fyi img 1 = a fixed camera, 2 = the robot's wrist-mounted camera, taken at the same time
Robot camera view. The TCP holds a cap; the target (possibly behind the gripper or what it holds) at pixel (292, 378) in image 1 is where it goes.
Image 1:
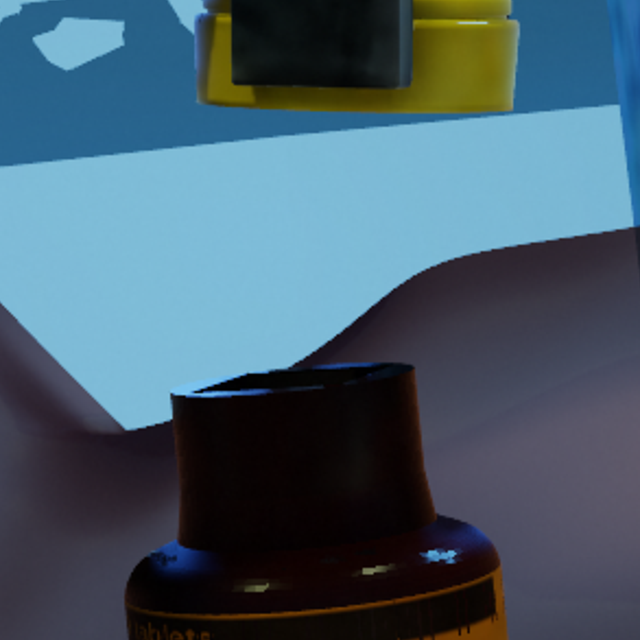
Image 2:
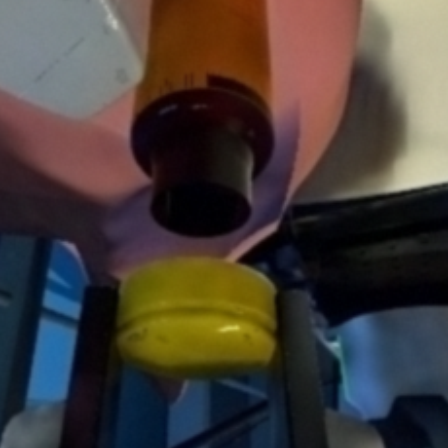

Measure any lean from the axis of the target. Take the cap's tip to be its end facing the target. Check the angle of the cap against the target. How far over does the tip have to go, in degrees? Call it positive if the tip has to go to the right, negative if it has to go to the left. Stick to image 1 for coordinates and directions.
+7.0°
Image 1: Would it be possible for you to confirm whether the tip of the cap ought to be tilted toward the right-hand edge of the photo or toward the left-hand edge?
It ought to be tilted toward the right-hand edge.
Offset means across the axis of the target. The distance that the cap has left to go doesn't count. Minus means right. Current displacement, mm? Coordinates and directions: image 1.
-11.3 mm
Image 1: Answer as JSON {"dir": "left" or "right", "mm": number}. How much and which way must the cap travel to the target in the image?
{"dir": "left", "mm": 11.3}
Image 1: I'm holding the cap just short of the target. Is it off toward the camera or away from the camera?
It's off toward the camera.
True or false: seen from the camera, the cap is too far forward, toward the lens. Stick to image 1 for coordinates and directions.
True
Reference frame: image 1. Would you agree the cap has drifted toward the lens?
Yes
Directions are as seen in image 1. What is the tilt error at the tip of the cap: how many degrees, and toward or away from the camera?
1.8° away from the camera
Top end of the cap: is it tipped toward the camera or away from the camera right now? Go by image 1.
toward
